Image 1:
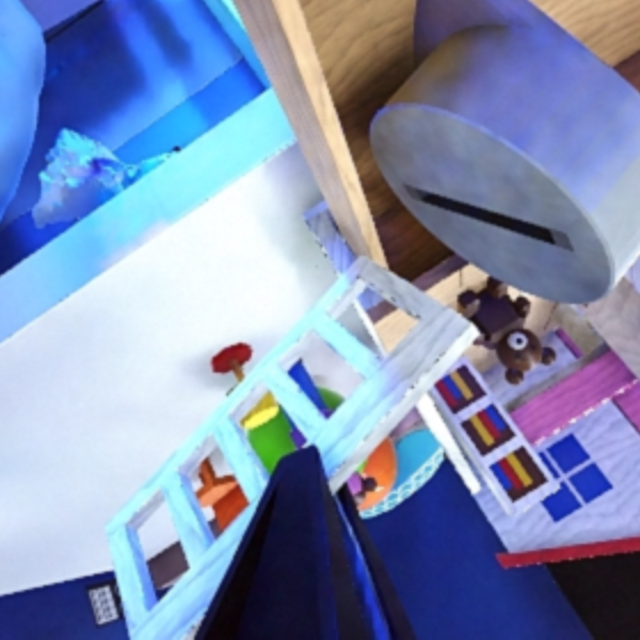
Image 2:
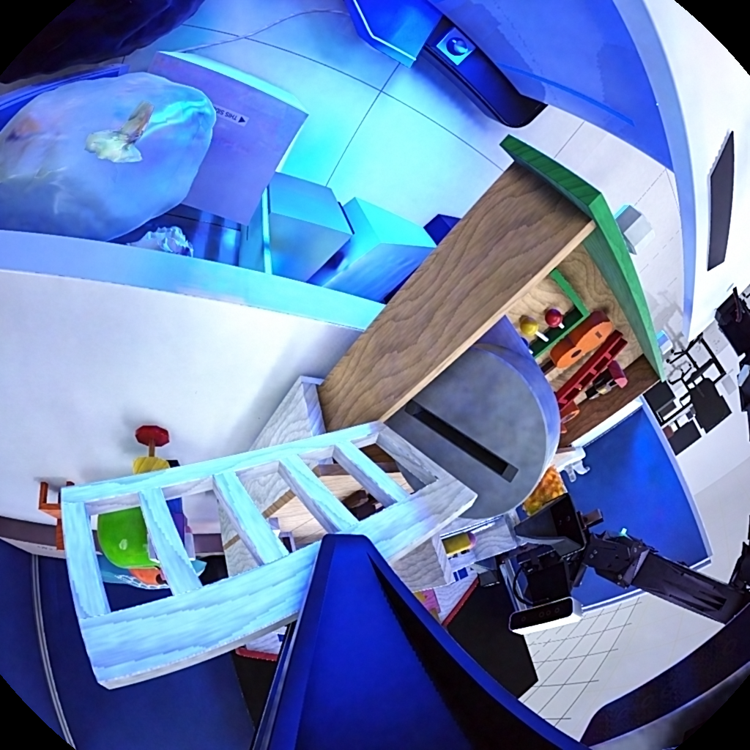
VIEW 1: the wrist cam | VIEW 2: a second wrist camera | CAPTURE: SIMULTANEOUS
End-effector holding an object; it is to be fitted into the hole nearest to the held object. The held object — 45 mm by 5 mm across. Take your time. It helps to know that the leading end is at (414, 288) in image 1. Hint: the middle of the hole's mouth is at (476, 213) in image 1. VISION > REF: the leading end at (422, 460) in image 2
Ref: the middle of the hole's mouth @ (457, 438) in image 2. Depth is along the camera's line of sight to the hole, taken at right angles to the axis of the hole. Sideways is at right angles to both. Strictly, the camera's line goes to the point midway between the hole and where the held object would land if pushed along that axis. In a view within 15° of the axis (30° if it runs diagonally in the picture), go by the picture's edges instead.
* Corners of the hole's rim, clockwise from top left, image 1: (413, 187), (549, 229), (556, 245), (421, 200)
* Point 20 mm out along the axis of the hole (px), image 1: (428, 270)
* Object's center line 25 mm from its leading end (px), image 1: (347, 360)
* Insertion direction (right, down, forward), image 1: [0.65, -0.75, 0.13]
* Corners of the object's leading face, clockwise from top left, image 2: (379, 419), (478, 494), (471, 505), (375, 430)
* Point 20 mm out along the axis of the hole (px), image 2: (431, 454)
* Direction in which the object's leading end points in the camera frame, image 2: [0.70, -0.08, 0.71]
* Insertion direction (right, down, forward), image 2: [0.65, -0.12, 0.75]
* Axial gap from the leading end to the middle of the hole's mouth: 26 mm
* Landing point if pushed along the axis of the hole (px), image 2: (457, 439)
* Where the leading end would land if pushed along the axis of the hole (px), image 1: (477, 214)
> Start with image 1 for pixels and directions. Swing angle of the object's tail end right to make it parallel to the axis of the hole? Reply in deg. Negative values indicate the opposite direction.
3
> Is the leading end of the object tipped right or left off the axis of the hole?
Right
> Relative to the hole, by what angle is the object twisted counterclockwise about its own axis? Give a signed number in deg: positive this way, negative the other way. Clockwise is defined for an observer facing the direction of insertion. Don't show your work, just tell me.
1
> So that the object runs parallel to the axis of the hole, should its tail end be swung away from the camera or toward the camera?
Toward
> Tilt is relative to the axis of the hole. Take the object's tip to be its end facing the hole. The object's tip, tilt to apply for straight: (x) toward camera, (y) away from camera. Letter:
y
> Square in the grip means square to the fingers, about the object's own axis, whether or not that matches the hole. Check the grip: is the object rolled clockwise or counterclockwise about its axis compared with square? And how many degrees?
Counterclockwise, 2 degrees
